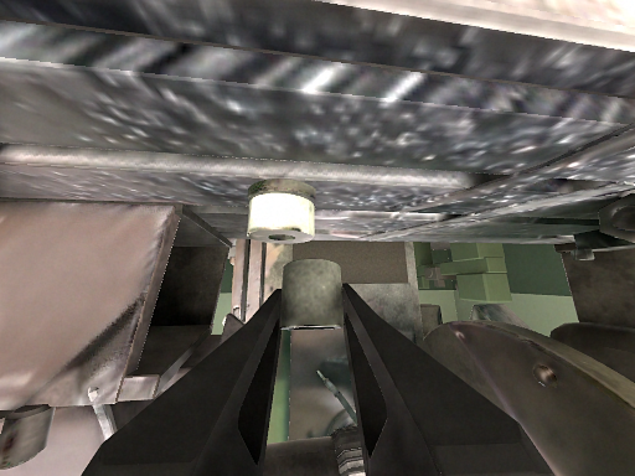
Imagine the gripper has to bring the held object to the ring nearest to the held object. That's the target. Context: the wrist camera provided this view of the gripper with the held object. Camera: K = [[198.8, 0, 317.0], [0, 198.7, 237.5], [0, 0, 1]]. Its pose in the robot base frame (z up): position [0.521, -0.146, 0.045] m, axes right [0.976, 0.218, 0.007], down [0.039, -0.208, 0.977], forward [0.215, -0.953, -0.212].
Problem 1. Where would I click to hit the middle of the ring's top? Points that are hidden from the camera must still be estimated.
[281, 237]
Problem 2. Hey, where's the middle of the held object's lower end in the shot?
[311, 268]
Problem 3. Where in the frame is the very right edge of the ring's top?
[314, 238]
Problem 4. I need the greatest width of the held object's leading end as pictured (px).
57 px
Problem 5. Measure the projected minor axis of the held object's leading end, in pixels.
19 px
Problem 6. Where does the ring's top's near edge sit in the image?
[278, 229]
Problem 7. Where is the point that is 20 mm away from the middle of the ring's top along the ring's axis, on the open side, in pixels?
[280, 270]
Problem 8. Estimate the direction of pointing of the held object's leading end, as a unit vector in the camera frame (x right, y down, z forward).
[-0.02, -0.89, 0.46]
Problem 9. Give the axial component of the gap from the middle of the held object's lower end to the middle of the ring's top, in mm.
18.7 mm
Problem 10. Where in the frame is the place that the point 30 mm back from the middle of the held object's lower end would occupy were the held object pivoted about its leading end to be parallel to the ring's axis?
[311, 321]
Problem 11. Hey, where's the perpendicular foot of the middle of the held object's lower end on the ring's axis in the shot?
[280, 268]
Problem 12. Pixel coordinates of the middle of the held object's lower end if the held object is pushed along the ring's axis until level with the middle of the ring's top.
[311, 237]
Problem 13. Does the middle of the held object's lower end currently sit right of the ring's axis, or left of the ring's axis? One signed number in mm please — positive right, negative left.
18.4
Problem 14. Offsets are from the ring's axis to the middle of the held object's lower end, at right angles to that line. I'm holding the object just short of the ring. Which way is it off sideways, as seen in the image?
Right.
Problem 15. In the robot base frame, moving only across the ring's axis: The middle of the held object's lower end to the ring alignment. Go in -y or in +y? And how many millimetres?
Hard to tell from this view: somewhere between 6.0 mm -y and 9.0 mm +y. I'd look again from closer, or from another side.
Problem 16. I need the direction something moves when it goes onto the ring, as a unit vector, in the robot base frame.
[0.00, 0.00, -1.00]
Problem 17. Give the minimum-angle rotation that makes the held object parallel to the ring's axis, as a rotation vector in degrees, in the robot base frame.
[15, 2, 0]
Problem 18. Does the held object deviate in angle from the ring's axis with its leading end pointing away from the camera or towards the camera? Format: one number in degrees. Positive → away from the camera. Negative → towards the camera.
15
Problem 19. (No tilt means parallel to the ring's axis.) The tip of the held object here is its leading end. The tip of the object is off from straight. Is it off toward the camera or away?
away
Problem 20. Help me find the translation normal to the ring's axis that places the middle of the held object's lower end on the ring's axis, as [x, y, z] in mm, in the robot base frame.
[-18.2, -3.0, 0.0]
